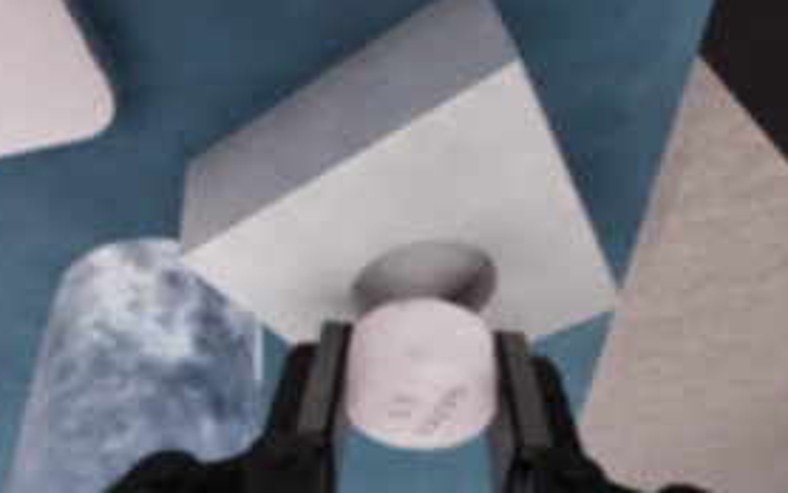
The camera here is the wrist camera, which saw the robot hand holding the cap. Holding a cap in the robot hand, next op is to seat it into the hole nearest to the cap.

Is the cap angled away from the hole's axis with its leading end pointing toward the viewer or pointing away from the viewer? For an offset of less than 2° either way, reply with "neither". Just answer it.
away

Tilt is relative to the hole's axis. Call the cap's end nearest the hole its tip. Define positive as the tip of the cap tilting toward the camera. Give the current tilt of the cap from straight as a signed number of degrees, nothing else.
-7

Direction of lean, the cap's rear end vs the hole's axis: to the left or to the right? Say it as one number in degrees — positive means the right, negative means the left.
-9

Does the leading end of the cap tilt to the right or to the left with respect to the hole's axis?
right

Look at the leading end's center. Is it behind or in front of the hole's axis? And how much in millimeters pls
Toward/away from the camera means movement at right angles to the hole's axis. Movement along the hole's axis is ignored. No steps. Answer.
behind, 3 mm

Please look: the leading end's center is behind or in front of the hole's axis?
behind
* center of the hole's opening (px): [423, 292]
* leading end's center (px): [420, 347]
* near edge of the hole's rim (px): [413, 241]
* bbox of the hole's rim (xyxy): [349, 238, 497, 336]
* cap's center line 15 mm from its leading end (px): [420, 402]
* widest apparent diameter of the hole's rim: 149 px
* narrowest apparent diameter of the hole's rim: 95 px
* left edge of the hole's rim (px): [351, 308]
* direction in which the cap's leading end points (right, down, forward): [0.07, -0.75, 0.66]
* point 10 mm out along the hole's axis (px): [430, 325]
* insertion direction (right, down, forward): [-0.11, -0.80, 0.59]
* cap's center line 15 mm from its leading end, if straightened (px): [432, 404]
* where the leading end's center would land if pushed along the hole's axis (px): [411, 302]
